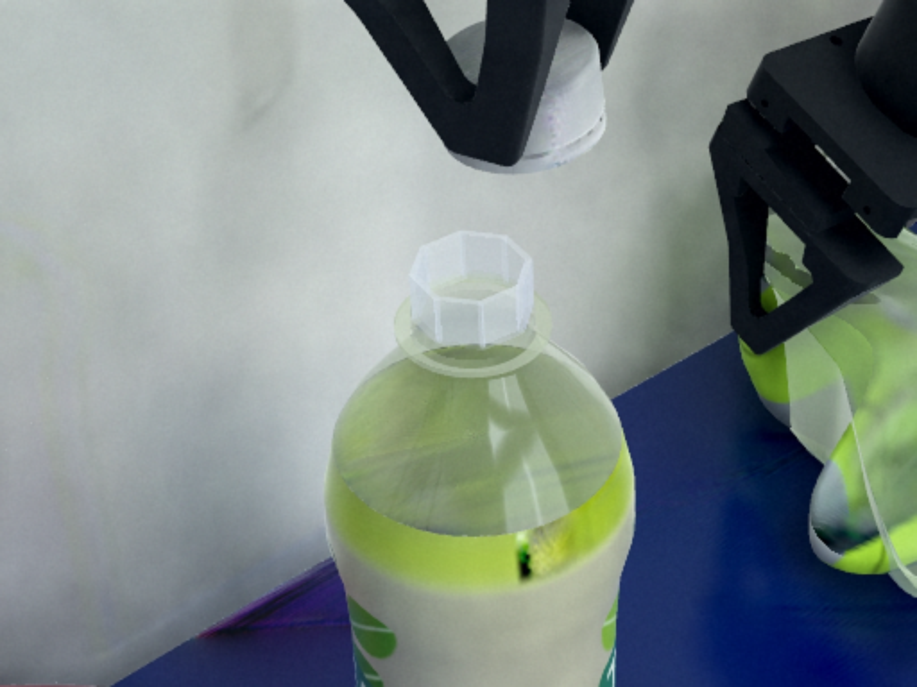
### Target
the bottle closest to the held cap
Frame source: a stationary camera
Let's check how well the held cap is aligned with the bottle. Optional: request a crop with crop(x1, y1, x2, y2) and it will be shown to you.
crop(290, 0, 730, 440)
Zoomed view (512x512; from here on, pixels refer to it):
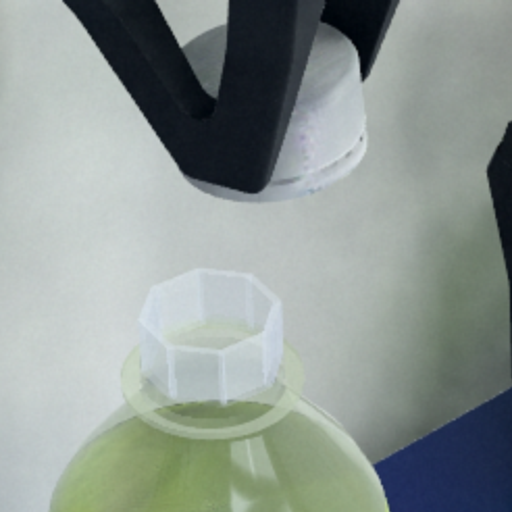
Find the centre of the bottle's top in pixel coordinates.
(209, 310)
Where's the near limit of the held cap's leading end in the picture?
(274, 202)
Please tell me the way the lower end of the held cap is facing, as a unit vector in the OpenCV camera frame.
[0.12, 0.77, 0.63]
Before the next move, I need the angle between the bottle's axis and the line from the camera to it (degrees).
52 deg
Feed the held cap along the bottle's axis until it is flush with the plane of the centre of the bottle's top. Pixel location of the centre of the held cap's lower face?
(276, 312)
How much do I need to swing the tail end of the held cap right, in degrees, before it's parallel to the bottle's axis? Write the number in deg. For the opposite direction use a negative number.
4
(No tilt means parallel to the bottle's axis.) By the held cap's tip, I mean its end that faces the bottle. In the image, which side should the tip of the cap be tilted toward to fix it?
Left
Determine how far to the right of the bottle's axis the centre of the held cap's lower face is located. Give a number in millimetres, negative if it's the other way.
11.4
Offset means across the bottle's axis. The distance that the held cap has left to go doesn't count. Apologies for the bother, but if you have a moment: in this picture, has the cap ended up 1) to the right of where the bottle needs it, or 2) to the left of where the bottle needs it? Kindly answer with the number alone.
1
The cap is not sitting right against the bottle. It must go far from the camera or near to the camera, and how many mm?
Far from the camera, by 1.2 mm.
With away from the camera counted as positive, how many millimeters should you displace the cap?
1.2 mm
